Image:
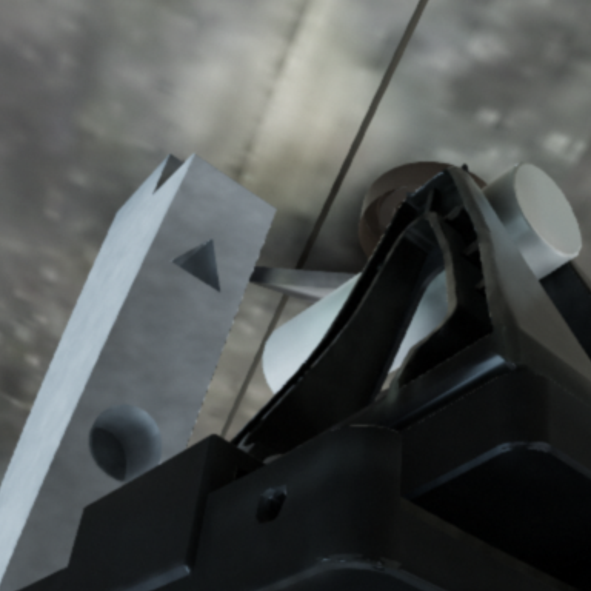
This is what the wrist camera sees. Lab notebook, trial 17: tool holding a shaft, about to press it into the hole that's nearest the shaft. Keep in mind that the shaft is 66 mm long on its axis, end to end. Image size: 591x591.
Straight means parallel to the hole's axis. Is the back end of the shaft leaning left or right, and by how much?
Right, 9°

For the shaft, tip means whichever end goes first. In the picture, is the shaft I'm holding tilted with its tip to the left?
Yes

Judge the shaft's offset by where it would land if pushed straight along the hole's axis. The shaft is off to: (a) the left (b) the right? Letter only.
b

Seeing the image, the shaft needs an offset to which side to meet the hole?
The left

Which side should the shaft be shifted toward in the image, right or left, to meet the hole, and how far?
Left, 5.8 mm

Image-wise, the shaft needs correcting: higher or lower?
Higher

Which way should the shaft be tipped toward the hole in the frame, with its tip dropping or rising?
rising

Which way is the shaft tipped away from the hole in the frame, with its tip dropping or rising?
dropping
